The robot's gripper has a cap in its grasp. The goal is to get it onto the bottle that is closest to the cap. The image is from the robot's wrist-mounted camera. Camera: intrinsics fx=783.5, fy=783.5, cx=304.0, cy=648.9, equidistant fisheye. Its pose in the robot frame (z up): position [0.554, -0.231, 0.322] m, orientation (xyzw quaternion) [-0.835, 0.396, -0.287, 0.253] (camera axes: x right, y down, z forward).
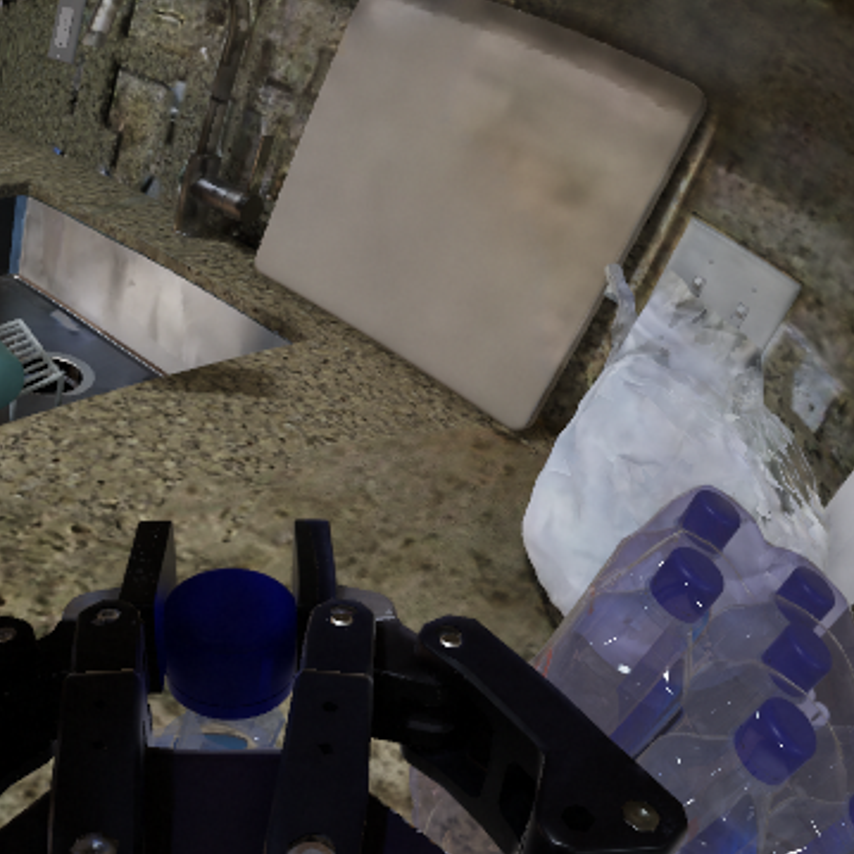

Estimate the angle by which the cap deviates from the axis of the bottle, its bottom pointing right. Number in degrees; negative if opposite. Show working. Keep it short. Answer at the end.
Bottom at (231, 674)
20 mm back along its center line: (230, 603)
If it were straight, that would be at (251, 613)
The difference has a component of 23.2 px left
At about 4.84 px/mm, that's 23.2 / 4.84 = 4.8 mm
Its back end leans asin(4.8 / 20) = 14° that way, so its bottom points right
Answer: +14
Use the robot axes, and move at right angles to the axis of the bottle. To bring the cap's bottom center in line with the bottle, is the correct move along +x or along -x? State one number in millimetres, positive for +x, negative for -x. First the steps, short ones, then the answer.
Move right ≈ 4.3 mm, along [0.37, -0.93, 0.00]
Move to the far side ≈ -0.8 mm, along [0.93, 0.37, 0.00]
x: 4.3 × 0.37 + -0.8 × 0.93 = 0.8 mm
Answer: +0.8
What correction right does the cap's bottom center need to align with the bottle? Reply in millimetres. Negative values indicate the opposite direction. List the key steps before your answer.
Bottom at (231, 674), bottle at (236, 715)
Gap along the axis ≈ 12.2 mm
Pushed straight on, it lands at (220, 706)
Its miss has a component of 18.1 px left
Scale that way ≈ 4.25 px/mm
Offset = 18.1 / 4.25 = 4.3 mm
Answer: +4.3
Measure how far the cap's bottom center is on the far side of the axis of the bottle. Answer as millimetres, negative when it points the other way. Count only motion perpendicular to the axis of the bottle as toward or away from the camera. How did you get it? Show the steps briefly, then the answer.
Bottom at (231, 674), bottle at (236, 715)
Gap along the axis ≈ 12.2 mm
Pushed straight on, it lands at (220, 706)
Its miss has a component of 2.6 px to the far side
Scale that way ≈ 3.31 px/mm
Offset = 2.6 / 3.31 = 0.8 mm
Answer: +0.8
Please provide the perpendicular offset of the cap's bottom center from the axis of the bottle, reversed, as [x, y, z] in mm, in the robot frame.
[0.8, -4.2, 0.0]
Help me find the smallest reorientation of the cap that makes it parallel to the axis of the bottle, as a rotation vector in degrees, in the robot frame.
[14, 1, 0]
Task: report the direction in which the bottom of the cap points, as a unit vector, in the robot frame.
[0.02, -0.25, -0.97]
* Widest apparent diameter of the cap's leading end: 130 px
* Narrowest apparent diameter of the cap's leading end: 88 px
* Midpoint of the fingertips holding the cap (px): (233, 560)
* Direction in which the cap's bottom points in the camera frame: [-0.06, 0.76, 0.65]
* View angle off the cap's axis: 47°
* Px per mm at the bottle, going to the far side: 3.3
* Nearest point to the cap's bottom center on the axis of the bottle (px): (248, 683)
